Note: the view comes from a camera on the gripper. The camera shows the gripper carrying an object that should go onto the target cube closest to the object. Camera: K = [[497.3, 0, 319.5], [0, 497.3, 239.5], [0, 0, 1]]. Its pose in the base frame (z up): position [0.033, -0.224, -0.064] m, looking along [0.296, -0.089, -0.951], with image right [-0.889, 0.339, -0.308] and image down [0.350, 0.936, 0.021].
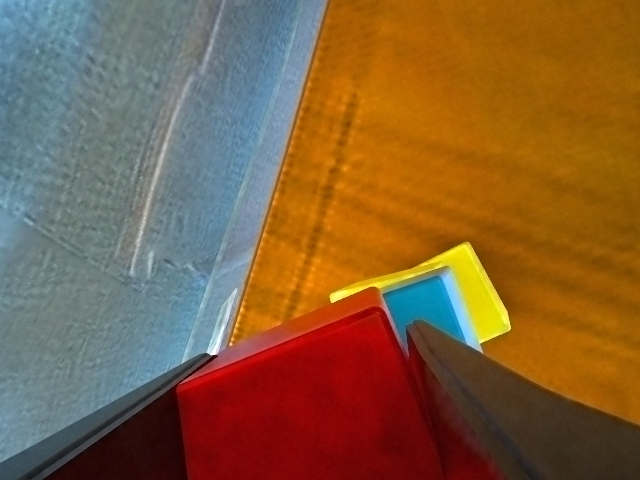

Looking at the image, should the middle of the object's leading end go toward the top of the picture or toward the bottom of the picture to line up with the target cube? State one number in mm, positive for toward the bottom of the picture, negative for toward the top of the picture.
-1.6

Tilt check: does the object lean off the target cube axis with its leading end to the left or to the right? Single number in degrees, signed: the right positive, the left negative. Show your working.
Leading end at (330, 394)
20 mm back along its center line: (321, 440)
If it were straight, that would be at (288, 441)
The difference has a component of 31.6 px to the right
At about 7.09 px/mm, that's 31.6 / 7.09 = 4.5 mm
Its rear end leans asin(4.5 / 20) = 13° that way, so its leading end points to the left
Answer: -13

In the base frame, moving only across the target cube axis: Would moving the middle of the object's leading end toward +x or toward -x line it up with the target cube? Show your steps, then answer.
Move to the right ≈ 8.9 mm, along [-0.93, 0.36, 0.00]
Move toward the bottom of the picture ≈ -1.6 mm, along [0.36, 0.93, 0.00]
x: 8.9 × -0.93 + -1.6 × 0.36 = -8.9 mm
Answer: -x

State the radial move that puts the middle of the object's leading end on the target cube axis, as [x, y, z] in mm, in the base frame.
[-8.9, 1.7, 0.0]

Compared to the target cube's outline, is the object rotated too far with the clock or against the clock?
against

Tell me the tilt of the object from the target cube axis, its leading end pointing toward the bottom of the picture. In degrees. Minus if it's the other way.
1
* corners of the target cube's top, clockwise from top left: (304, 319), (439, 273), (497, 424), (353, 458)
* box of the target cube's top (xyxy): [304, 273, 497, 458]
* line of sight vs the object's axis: 18 degrees
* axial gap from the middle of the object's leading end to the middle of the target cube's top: 13.7 mm
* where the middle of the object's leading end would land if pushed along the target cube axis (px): (350, 372)
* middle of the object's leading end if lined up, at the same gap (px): (381, 390)
